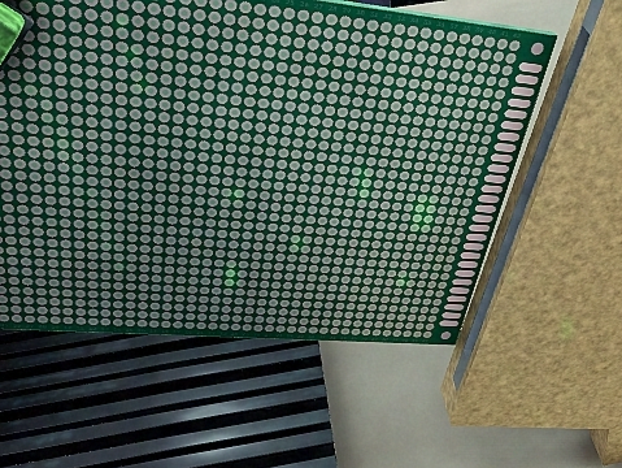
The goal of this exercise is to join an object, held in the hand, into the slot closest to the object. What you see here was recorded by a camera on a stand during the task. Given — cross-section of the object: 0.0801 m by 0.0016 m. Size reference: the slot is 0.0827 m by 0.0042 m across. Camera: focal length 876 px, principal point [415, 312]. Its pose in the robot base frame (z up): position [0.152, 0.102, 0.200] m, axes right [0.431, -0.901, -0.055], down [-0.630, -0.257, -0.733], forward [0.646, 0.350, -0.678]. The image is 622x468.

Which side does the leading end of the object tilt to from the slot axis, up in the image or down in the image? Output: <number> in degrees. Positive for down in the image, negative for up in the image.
-1

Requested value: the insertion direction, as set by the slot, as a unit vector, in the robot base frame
[0.56, -0.77, -0.29]

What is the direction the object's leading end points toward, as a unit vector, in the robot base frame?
[0.57, -0.77, -0.28]

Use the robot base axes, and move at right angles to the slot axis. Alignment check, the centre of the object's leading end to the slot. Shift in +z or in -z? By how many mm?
+z, 2.9 mm

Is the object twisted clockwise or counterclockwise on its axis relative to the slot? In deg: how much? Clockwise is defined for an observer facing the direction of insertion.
counterclockwise, 1°

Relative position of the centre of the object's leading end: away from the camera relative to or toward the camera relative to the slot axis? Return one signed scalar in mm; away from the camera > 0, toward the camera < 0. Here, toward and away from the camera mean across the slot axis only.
+7.3

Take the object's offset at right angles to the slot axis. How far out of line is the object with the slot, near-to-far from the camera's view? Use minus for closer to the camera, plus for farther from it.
+7.3 mm

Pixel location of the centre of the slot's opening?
[517, 215]

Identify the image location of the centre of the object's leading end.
[499, 208]

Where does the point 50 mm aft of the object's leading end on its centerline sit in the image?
[271, 188]

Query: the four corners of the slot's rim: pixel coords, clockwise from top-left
[582, 25], [590, 34], [467, 361], [463, 350]

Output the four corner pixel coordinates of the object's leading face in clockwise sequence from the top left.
[555, 32], [558, 36], [455, 345], [454, 341]

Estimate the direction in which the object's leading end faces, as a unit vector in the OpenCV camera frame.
[0.96, 0.04, 0.29]

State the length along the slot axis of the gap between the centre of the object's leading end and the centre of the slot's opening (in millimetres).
1.4 mm

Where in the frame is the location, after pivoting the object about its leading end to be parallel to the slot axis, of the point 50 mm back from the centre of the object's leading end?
[271, 185]

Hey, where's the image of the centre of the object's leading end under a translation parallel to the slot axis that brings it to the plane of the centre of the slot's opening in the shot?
[505, 208]
